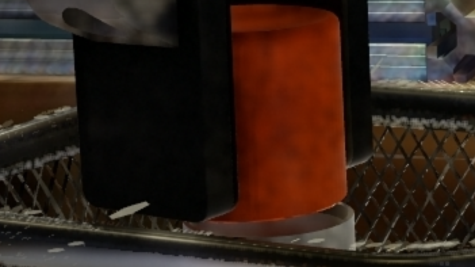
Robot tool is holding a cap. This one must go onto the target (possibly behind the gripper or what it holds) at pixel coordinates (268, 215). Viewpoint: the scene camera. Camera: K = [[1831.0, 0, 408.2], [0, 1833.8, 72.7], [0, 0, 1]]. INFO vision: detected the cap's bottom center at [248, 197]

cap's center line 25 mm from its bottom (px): [240, 19]
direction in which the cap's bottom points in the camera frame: [0.03, 0.98, 0.18]
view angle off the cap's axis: 76°
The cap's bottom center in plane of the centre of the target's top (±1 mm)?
no
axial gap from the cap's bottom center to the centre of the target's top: 3 mm
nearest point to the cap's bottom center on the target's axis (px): [267, 194]
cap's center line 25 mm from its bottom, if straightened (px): [240, 18]
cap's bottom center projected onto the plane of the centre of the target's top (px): [249, 219]
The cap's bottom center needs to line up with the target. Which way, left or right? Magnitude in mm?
right, 3 mm
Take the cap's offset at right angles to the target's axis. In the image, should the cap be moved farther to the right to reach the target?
Yes
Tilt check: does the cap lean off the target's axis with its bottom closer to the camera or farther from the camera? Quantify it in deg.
farther, 1°
